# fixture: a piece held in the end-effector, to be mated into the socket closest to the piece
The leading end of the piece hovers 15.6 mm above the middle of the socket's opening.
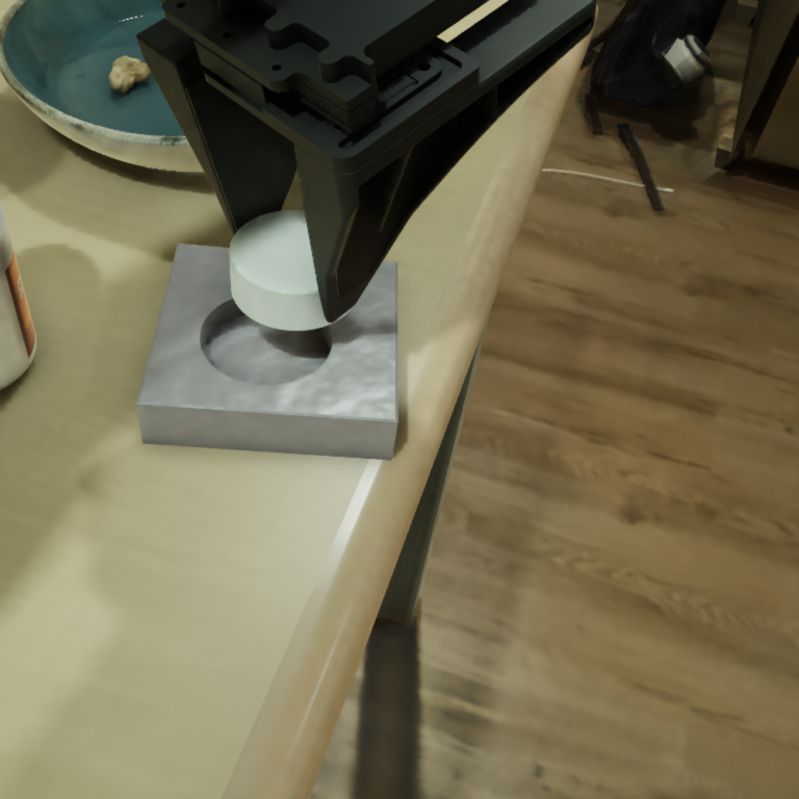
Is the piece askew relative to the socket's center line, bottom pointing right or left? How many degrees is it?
1° right

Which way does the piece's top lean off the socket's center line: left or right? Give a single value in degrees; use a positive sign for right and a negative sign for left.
-1

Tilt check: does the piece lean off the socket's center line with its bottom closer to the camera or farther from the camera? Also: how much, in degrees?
0°

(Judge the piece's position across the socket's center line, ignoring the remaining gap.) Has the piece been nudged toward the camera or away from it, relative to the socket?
Away from it

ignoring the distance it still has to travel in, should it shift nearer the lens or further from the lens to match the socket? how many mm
nearer the lens, 9 mm
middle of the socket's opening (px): (266, 336)
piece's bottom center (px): (295, 287)
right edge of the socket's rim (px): (332, 338)
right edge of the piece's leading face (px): (358, 288)
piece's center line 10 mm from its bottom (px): (295, 265)
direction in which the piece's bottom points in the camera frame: [-0.09, 0.66, 0.74]
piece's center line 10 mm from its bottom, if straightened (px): (296, 264)
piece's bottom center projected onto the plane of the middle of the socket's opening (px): (294, 319)
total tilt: 1°
